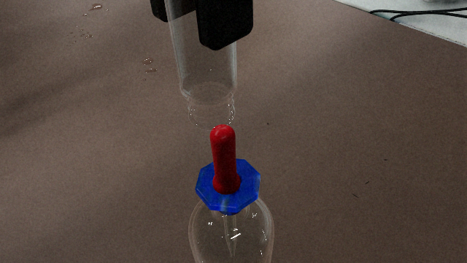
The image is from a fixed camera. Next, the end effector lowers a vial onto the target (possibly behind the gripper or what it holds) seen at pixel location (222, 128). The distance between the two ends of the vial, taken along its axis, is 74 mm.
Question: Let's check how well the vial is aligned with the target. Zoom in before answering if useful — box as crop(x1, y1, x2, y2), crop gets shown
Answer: crop(180, 50, 280, 150)
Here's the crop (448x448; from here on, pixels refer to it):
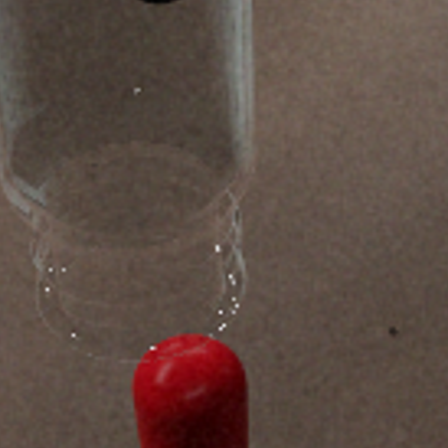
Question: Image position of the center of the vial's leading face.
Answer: (141, 293)
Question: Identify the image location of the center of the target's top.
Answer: (187, 353)
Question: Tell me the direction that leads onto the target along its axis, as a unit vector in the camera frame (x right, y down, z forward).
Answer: [0.04, 0.71, 0.70]
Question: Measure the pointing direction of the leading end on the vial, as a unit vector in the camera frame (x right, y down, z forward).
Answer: [0.04, 0.72, 0.70]
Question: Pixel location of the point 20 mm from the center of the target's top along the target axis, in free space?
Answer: (174, 208)
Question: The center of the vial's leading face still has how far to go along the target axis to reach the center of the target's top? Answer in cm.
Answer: 0.13 cm
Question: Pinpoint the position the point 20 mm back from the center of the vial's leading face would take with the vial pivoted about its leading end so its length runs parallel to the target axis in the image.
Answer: (126, 147)
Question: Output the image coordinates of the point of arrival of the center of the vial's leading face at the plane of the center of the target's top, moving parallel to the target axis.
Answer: (142, 302)
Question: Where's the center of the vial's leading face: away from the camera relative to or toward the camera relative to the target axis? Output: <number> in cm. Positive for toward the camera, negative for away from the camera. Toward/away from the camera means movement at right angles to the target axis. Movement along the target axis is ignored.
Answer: -0.89
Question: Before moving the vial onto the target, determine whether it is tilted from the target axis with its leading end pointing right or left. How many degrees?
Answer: 0°
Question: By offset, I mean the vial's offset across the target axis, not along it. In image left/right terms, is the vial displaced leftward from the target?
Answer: Yes
